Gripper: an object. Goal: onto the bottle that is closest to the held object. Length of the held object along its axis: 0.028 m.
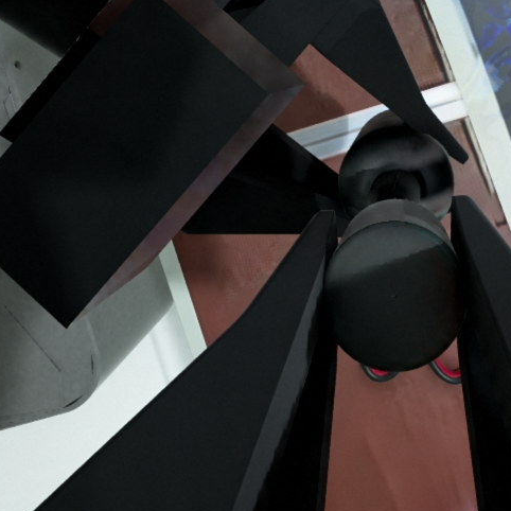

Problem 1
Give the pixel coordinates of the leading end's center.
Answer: (395, 256)
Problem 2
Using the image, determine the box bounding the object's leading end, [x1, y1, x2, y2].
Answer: [339, 199, 451, 314]
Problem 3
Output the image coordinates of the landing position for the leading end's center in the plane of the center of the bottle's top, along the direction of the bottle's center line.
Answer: (403, 196)
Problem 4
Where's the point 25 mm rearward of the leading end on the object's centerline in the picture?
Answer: (394, 291)
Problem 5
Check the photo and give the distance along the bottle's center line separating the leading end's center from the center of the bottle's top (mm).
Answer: 42 mm
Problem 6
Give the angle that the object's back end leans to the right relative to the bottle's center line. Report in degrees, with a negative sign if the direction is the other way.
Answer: 1
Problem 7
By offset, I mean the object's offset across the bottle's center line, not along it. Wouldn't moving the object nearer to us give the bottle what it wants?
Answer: No
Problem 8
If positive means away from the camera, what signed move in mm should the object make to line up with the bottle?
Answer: +5 mm
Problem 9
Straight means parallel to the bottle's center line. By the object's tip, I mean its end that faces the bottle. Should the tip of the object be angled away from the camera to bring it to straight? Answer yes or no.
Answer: no
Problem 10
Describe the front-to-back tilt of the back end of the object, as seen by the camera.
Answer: Leaning toward the camera
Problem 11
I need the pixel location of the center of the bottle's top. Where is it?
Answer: (391, 214)
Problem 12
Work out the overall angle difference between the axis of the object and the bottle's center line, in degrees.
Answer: 9°
